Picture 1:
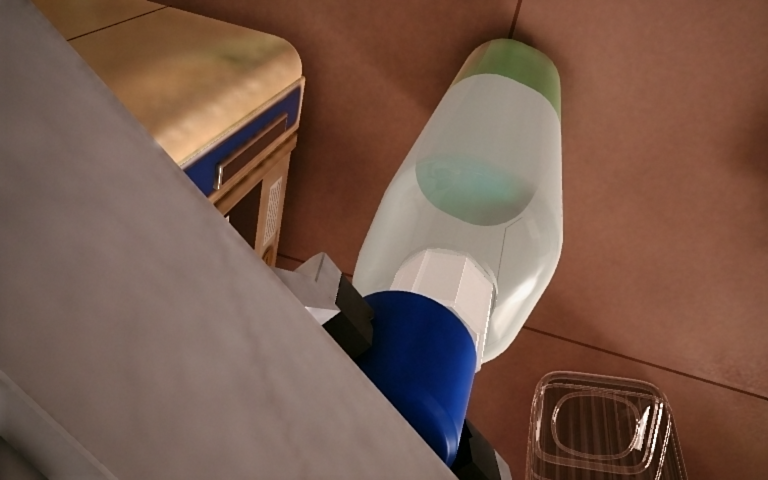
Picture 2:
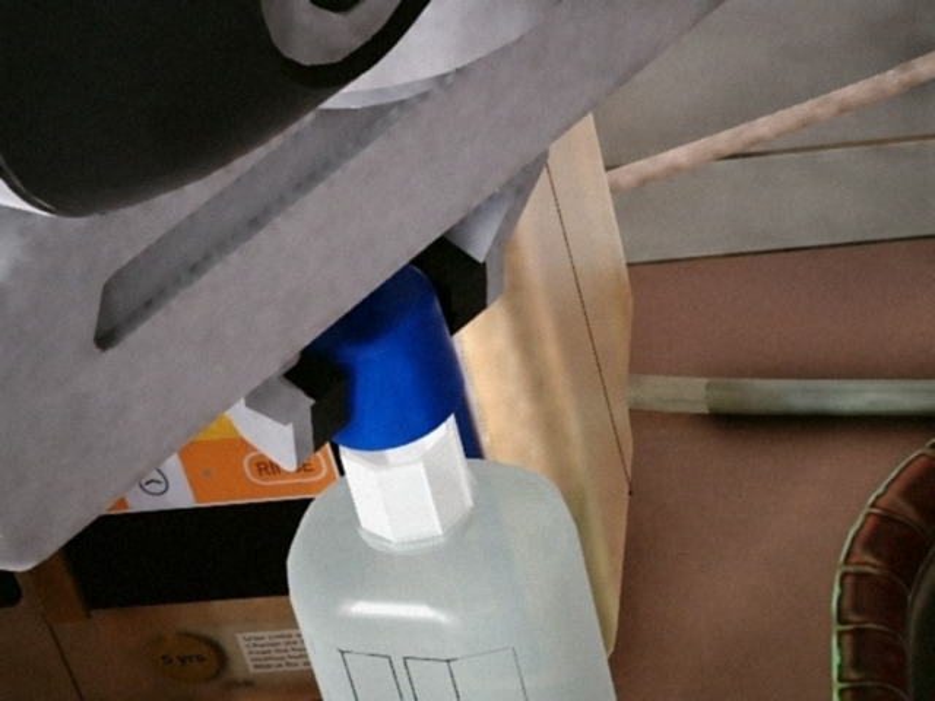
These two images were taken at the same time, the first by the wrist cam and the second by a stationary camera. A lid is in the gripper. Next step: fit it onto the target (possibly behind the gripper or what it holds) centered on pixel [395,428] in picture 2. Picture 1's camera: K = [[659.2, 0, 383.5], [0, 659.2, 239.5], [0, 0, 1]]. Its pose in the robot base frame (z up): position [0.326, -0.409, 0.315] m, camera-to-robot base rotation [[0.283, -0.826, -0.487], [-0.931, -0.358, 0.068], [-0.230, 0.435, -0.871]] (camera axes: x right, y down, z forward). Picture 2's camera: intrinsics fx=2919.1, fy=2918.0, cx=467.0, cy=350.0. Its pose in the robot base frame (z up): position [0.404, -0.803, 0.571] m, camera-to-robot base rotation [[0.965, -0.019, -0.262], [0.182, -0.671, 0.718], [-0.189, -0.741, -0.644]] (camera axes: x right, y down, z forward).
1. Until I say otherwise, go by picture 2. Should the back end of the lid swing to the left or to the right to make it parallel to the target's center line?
right
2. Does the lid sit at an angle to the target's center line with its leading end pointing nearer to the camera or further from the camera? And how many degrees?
nearer, 2°
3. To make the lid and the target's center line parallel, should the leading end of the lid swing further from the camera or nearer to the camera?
further
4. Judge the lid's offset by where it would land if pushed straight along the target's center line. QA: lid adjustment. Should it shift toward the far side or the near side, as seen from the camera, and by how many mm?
Near side, 4.0 mm
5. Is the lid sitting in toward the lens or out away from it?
out
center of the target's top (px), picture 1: [428, 343]
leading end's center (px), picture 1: [406, 348]
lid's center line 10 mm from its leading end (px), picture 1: [393, 381]
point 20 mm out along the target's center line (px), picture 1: [409, 406]
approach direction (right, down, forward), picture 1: [0.23, -0.43, 0.87]
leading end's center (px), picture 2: [392, 401]
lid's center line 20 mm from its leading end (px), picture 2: [363, 322]
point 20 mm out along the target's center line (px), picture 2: [373, 350]
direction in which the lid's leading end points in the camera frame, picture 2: [0.26, 0.75, 0.61]
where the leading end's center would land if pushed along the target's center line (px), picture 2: [396, 413]
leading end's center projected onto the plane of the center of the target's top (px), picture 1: [409, 338]
